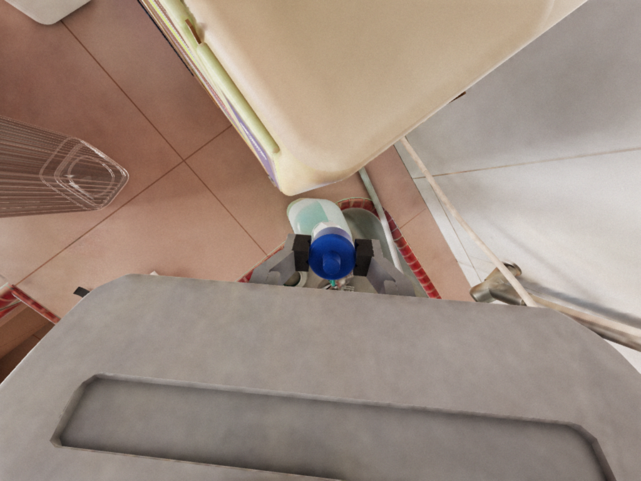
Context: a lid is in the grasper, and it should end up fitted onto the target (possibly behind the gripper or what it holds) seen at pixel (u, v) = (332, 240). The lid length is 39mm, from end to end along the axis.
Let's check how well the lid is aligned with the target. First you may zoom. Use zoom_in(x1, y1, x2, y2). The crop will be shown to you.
zoom_in(290, 190, 390, 290)
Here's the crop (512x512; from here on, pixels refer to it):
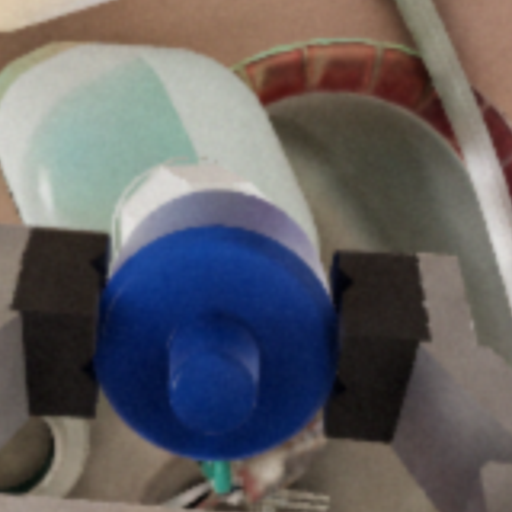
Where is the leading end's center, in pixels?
(217, 292)
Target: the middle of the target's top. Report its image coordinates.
(220, 258)
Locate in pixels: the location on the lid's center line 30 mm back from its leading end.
(213, 368)
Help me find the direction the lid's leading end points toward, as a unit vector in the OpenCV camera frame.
[0.07, -0.25, 0.97]
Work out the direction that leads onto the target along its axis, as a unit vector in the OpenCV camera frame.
[-0.19, -0.20, 0.96]
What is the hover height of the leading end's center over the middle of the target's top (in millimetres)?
7.0 mm
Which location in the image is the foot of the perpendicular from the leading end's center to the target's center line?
(232, 269)
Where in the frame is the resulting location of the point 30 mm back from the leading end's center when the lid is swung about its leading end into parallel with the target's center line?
(284, 355)
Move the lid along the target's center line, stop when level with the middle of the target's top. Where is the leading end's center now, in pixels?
(206, 280)
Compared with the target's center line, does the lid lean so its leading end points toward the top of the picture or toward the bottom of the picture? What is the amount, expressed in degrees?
up, 3°
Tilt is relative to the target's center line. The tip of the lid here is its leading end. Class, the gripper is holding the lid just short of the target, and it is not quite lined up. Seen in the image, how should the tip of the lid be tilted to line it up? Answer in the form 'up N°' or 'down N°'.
down 3°
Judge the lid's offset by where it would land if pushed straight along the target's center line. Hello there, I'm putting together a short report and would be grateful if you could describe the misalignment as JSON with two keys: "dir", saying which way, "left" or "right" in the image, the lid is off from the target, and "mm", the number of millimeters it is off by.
{"dir": "left", "mm": 2.1}
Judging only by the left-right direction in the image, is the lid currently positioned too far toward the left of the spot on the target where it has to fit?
Yes
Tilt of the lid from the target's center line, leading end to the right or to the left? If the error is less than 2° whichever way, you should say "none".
right
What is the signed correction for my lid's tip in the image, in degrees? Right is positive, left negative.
-15°
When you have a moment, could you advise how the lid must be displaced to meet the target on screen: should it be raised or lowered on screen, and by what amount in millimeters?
Raised, 3.1 mm
